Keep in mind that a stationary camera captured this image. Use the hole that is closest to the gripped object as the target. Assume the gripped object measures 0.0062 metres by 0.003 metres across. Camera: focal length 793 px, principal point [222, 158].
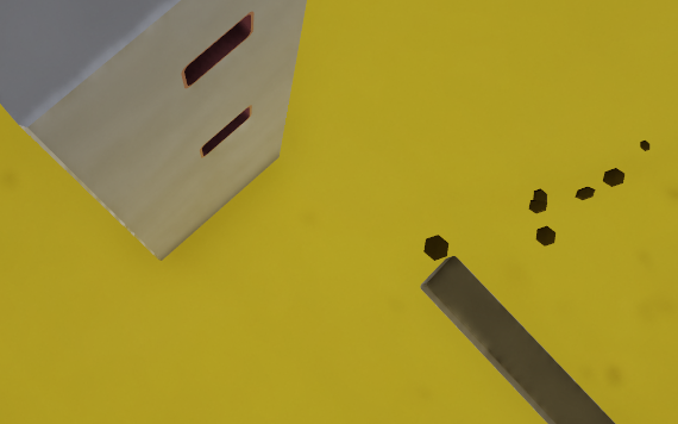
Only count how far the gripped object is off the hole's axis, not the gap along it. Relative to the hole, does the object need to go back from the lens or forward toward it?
Back from the lens, 2 mm.
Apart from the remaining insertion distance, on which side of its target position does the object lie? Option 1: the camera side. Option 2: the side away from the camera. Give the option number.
1
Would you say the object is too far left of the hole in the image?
No
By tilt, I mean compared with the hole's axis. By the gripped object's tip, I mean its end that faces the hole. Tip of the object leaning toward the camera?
Yes
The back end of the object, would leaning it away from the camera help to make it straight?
No
